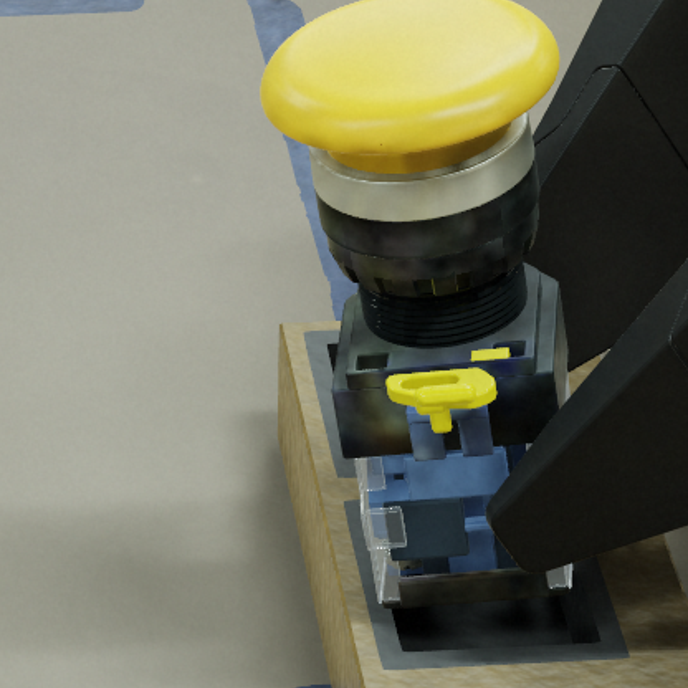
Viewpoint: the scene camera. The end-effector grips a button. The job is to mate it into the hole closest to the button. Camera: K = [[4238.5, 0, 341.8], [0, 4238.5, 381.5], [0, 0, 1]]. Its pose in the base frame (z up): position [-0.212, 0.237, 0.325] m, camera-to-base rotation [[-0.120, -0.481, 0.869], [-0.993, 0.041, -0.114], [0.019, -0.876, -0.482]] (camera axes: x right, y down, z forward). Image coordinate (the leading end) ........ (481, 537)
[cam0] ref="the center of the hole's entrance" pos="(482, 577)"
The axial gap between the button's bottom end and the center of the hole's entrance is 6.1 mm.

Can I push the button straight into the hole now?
Not yet. Tilt the button's top 9° to the right and 3° further from the camera, pivoting on its leading end. Turn it 11° anticlockwise, as seen from its top. Shift the button 0.06 cm nearer to the camera. Then push it straight in.
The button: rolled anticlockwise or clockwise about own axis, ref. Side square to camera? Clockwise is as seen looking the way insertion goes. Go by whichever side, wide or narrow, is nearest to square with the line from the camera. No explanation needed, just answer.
Clockwise
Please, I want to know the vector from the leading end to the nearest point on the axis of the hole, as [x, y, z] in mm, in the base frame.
[-0.6, -0.3, 0.0]
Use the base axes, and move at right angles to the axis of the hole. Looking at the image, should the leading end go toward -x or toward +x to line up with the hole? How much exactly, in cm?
-x, 0.06 cm
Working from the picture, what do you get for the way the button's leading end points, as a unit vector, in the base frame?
[0.02, -0.17, -0.99]
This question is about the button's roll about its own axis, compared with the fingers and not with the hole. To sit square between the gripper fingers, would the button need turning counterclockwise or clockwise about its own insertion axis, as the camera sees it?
Counterclockwise
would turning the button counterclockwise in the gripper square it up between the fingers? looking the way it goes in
yes
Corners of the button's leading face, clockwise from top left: (394, 478), (579, 463), (572, 599), (378, 614)
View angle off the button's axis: 57°
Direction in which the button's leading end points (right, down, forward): [0.15, 0.84, 0.51]
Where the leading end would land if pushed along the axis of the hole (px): (479, 574)
